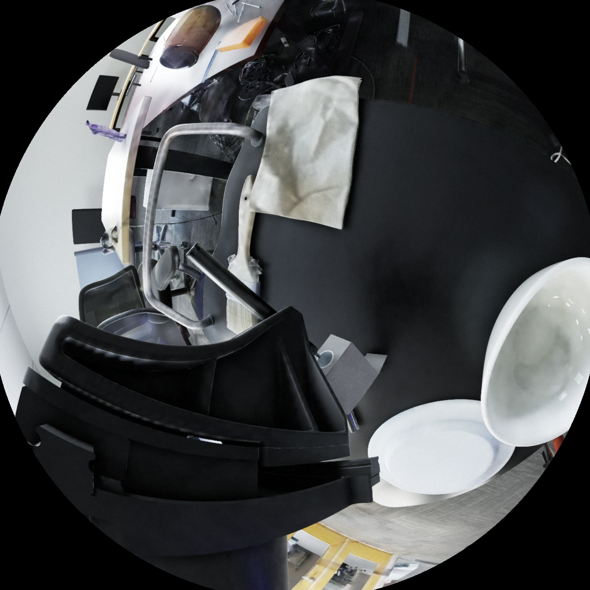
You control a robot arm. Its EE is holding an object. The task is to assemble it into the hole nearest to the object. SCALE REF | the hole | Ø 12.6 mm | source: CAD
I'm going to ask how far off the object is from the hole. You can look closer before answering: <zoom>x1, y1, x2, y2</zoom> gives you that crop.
<zoom>280, 310, 380, 410</zoom>
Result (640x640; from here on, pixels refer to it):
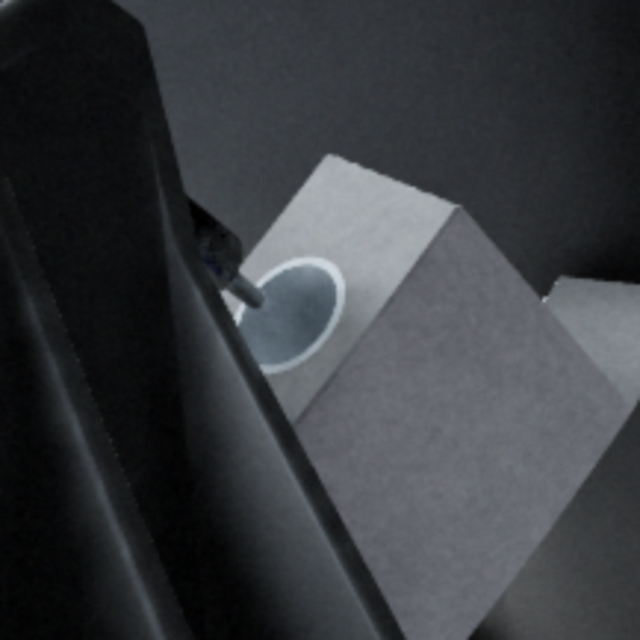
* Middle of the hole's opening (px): (286, 314)
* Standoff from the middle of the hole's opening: 0.3 mm
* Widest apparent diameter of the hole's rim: 118 px
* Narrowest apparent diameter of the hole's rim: 77 px
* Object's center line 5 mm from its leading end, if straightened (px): (235, 279)
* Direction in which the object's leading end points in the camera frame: [0.63, 0.61, 0.47]
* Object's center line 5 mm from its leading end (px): (235, 283)
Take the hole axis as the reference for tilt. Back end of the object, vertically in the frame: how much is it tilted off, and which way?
3°, down
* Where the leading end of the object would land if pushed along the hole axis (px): (262, 304)
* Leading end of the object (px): (261, 303)
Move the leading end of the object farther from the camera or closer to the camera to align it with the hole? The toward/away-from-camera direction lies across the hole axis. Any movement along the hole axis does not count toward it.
Closer
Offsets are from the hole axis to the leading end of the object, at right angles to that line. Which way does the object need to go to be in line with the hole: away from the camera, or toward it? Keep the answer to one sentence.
It needs to go toward the camera.
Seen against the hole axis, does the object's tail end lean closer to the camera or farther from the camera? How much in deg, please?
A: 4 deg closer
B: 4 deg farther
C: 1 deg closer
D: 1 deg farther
A
